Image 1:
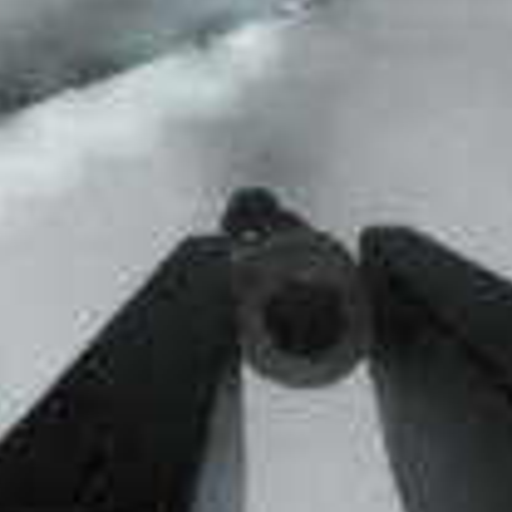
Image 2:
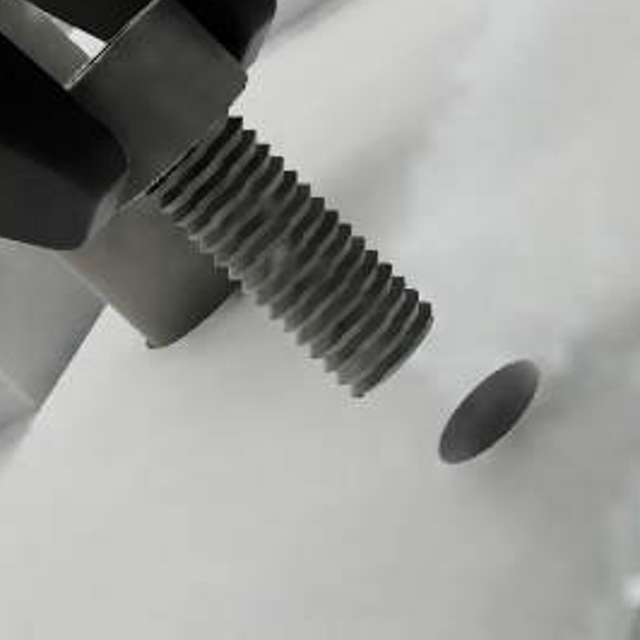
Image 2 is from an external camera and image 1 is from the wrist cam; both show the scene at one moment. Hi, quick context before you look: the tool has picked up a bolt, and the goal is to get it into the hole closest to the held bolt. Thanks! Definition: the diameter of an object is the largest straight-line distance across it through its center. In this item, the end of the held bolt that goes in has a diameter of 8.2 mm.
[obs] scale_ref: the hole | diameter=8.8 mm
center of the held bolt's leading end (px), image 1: [277, 246]
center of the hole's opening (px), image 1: [260, 224]
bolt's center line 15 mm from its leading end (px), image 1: [290, 280]
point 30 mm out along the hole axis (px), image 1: [301, 247]
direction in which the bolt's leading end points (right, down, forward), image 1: [0.03, -0.03, 1.00]
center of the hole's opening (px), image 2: [488, 409]
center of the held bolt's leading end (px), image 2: [395, 354]
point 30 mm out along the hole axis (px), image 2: [180, 108]
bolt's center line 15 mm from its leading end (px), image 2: [238, 201]
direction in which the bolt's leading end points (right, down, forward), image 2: [0.68, 0.71, 0.20]
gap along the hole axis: 7.2 mm
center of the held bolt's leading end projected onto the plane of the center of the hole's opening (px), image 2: [465, 422]
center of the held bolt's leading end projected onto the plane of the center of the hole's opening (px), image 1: [269, 241]
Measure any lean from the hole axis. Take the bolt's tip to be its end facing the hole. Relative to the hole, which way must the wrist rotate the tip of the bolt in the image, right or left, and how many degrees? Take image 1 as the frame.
Left, 3 degrees
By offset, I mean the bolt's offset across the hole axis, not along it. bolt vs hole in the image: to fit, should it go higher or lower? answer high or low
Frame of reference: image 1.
high
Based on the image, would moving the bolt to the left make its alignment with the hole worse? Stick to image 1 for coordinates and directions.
No
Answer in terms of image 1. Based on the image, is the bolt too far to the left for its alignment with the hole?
No
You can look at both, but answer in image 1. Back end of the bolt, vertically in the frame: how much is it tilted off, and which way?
7°, down
